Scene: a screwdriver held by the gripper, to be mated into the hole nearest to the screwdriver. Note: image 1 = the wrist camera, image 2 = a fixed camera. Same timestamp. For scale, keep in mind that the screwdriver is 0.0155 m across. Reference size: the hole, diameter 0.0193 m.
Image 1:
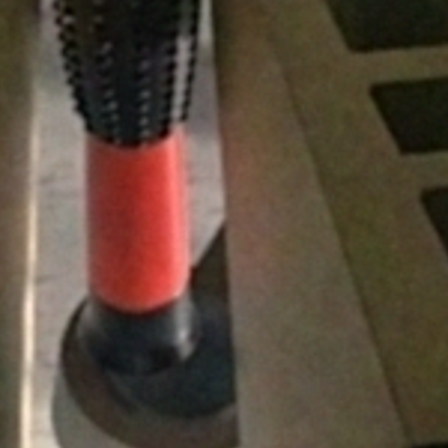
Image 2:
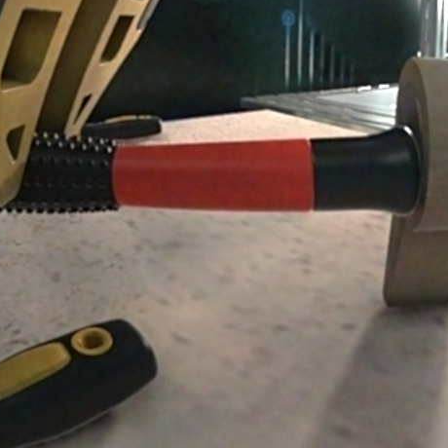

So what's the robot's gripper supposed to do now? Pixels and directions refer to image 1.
Tilt the screwdriver's back end 6.7° to the right and 2.0° further from the camera, pivoting on its leading end. Move the screwdriver 6 mm to the right and 2 mm nearer to the camera. Then guide it straight in.
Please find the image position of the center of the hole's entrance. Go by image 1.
(181, 357)
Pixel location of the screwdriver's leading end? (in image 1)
(139, 333)
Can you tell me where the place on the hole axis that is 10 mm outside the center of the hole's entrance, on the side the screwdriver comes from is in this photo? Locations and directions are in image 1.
(192, 322)
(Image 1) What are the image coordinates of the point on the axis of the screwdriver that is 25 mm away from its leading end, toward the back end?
(136, 236)
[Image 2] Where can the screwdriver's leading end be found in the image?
(409, 170)
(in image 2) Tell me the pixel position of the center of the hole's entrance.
(408, 144)
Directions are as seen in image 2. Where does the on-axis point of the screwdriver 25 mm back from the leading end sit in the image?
(261, 176)
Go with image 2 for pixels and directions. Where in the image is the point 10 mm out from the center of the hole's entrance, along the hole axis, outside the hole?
(353, 144)
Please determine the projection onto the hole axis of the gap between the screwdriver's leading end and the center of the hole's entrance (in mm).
1
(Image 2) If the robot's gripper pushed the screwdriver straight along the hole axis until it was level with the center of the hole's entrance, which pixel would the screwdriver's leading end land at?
(414, 170)
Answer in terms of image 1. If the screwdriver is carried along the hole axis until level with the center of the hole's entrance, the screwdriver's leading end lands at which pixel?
(138, 336)
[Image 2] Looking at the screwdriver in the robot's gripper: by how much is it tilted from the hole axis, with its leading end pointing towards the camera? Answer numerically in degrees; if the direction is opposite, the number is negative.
-6.8
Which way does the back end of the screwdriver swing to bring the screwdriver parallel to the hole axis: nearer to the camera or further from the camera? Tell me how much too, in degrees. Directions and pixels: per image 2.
6.8° further
